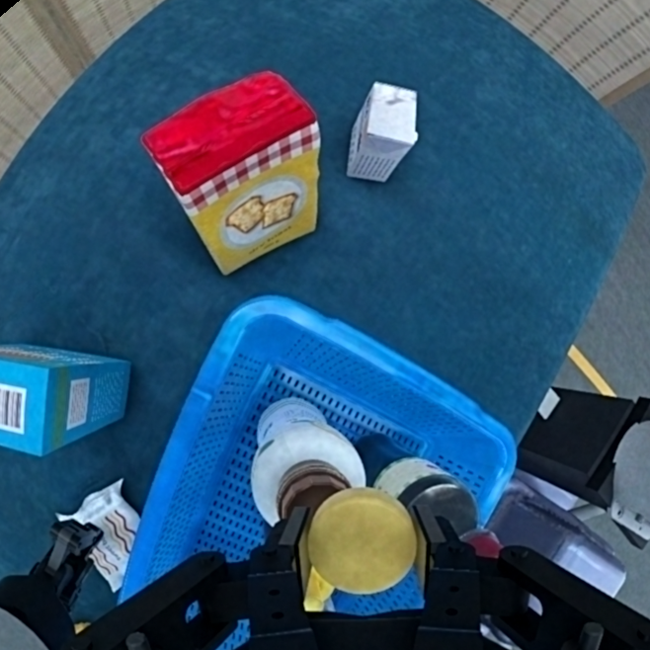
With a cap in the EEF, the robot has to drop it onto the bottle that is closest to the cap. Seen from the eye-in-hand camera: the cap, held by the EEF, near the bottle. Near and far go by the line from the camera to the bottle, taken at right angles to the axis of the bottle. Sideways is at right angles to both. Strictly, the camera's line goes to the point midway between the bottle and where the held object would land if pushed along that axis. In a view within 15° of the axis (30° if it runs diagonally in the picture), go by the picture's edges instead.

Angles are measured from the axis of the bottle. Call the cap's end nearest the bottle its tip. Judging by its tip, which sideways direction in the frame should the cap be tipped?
Left
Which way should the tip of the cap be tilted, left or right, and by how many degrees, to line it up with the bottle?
Left, 12 degrees
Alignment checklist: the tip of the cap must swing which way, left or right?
left
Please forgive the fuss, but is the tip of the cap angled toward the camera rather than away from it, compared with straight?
No
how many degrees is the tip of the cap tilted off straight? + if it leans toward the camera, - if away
-5°
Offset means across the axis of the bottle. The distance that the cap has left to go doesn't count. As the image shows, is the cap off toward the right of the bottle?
Yes
